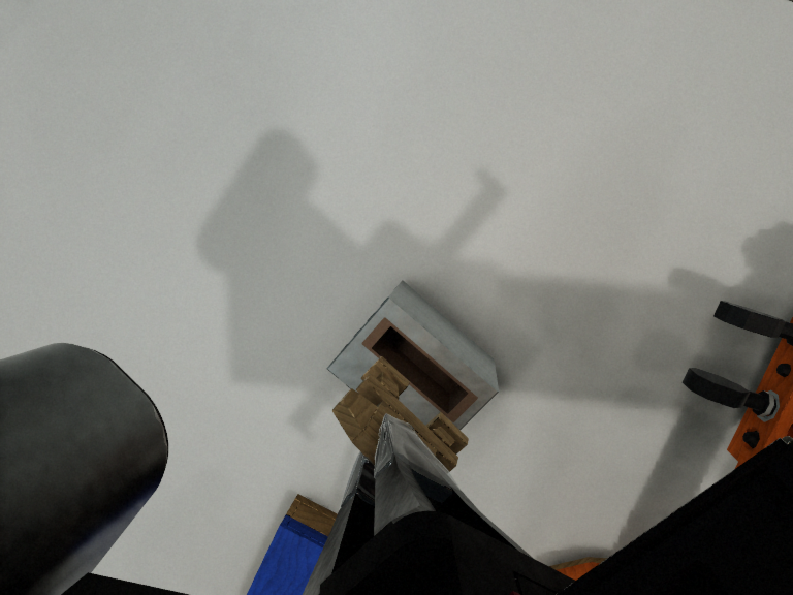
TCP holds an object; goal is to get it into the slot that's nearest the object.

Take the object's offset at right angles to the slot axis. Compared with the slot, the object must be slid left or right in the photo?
Left
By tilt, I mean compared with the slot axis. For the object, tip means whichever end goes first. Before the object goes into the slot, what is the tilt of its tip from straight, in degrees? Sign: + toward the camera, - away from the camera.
+3.3°
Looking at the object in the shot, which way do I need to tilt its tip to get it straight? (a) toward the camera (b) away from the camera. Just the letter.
b
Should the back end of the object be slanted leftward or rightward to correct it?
It should be slanted rightward.
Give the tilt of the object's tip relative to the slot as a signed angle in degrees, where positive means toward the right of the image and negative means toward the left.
+4.8°
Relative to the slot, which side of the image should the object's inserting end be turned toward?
Left
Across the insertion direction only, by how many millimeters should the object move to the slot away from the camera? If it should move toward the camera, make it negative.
+5.1 mm
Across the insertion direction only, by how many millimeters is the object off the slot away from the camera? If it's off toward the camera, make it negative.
-5.1 mm
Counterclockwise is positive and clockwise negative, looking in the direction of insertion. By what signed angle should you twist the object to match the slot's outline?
+1.9°
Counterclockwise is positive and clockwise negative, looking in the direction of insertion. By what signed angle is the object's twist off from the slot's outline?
-1.9°
